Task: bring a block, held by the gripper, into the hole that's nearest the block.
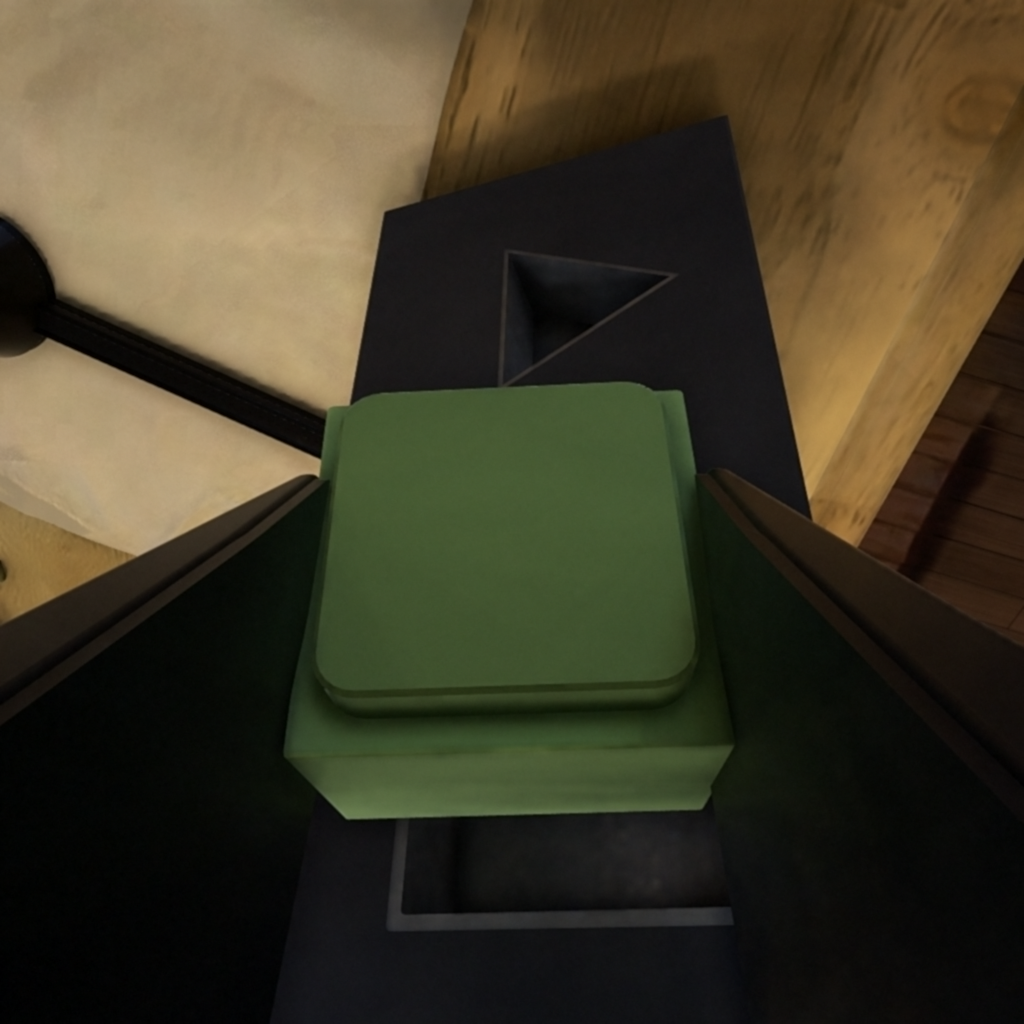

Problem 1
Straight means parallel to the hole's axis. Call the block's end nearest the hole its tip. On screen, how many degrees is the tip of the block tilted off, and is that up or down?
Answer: 2.1°, up
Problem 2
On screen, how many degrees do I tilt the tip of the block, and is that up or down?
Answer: 2.1°, down
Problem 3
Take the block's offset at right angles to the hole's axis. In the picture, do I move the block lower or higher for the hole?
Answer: Move it lower in the picture.
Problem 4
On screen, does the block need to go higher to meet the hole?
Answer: No
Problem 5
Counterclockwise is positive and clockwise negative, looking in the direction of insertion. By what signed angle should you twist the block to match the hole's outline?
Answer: -2.1°
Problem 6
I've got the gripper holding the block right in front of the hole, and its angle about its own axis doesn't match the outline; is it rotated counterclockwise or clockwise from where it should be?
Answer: It's rotated 2.1° counterclockwise from where it should be.
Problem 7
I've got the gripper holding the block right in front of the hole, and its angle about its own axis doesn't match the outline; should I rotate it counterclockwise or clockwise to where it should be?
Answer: Rotate it 2.1° clockwise.
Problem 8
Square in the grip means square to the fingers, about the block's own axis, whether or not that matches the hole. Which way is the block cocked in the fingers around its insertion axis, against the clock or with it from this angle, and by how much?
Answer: Against the clock, 1.9°
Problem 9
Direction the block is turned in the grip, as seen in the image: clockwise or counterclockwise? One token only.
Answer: counterclockwise
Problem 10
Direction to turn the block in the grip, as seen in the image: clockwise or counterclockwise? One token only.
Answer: clockwise
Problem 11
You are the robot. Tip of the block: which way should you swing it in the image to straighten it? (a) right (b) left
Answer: a
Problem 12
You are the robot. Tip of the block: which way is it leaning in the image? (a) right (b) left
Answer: b
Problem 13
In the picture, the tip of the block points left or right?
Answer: left
